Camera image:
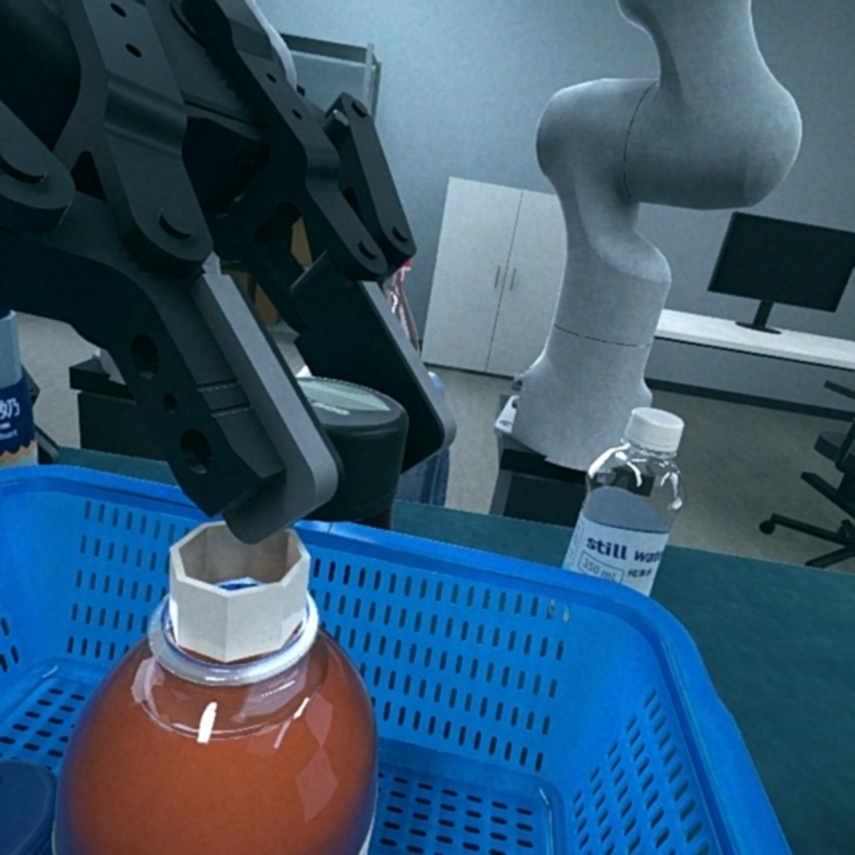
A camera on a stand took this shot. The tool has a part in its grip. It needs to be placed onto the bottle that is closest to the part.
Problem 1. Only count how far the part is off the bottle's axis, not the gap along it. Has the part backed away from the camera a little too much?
Yes

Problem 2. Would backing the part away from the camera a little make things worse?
Yes

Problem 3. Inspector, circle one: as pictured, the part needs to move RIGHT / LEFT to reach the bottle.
Left

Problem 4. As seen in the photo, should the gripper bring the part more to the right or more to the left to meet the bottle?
It should bring it more to the left.

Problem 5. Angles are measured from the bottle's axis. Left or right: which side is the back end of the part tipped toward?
Right

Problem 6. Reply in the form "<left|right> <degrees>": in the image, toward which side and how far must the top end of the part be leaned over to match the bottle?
left 3.0

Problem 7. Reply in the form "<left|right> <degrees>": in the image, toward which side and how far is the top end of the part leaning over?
right 3.0

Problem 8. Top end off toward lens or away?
away

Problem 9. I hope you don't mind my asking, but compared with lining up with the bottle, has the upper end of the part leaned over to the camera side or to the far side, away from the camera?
Far side

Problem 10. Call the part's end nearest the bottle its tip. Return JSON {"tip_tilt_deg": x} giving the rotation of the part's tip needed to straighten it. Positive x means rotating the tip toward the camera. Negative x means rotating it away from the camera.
{"tip_tilt_deg": -2.4}
